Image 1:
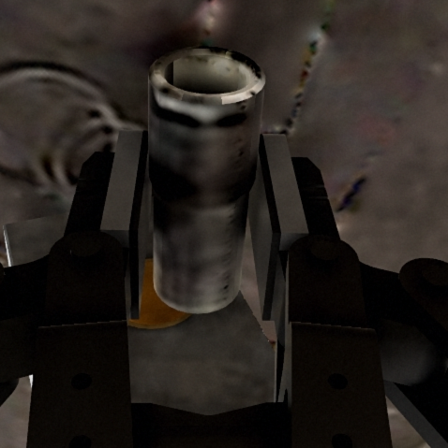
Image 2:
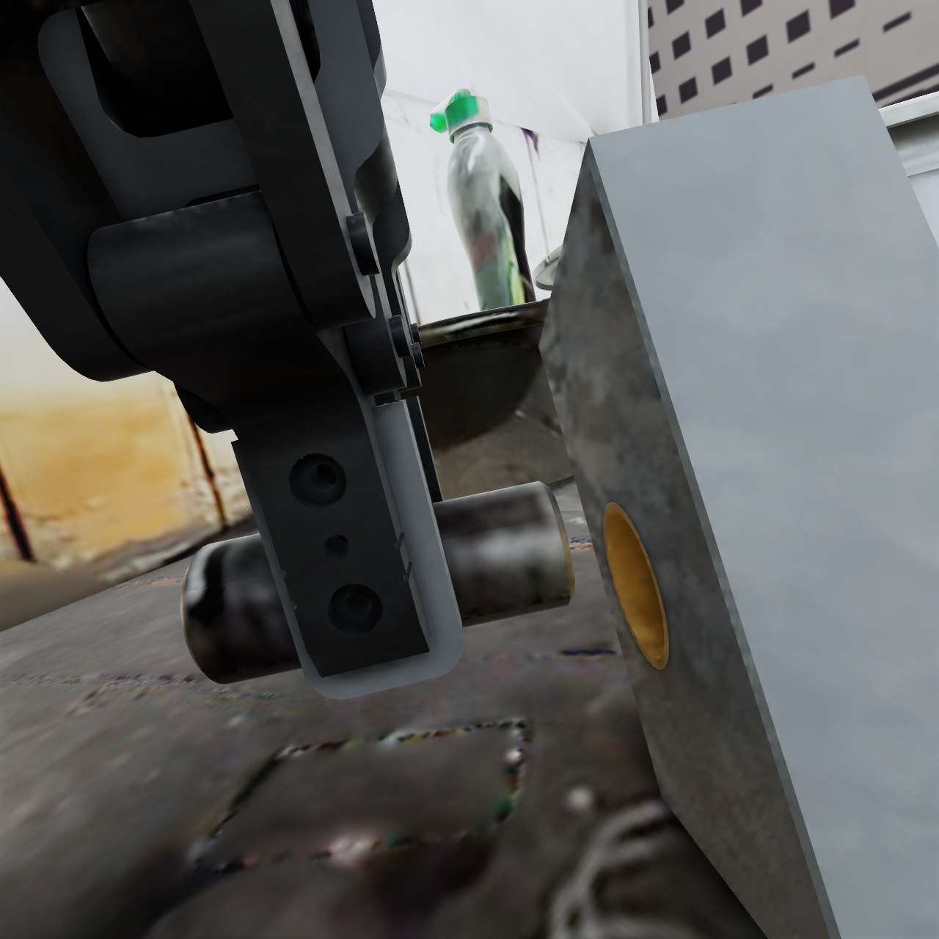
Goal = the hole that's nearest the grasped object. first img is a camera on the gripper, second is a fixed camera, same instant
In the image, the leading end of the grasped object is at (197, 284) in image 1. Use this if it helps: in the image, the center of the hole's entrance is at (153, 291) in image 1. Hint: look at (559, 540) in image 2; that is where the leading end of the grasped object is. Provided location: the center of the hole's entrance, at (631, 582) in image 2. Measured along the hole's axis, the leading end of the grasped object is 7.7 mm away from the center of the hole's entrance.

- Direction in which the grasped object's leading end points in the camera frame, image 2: [0.98, -0.20, 0.01]
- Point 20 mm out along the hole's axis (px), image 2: (501, 613)
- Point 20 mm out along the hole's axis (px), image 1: (153, 230)
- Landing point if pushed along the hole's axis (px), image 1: (196, 307)
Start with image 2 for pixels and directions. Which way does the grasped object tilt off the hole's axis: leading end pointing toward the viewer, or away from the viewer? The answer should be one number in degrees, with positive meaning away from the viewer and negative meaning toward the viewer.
0
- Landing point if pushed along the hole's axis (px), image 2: (604, 530)
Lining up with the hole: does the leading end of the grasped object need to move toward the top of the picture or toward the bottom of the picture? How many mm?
8.9 mm down
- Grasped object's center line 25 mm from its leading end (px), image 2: (413, 571)
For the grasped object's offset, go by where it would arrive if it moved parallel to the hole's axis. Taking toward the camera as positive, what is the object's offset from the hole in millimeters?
-8.1 mm
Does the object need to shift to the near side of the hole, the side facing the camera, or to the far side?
near
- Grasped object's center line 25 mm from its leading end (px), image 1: (200, 203)
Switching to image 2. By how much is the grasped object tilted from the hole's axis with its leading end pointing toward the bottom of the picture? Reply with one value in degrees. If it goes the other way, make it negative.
+1
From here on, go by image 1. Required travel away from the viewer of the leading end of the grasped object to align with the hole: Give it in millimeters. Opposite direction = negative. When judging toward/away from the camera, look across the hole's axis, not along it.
+5.4
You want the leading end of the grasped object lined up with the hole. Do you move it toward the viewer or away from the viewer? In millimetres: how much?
5.4 mm away
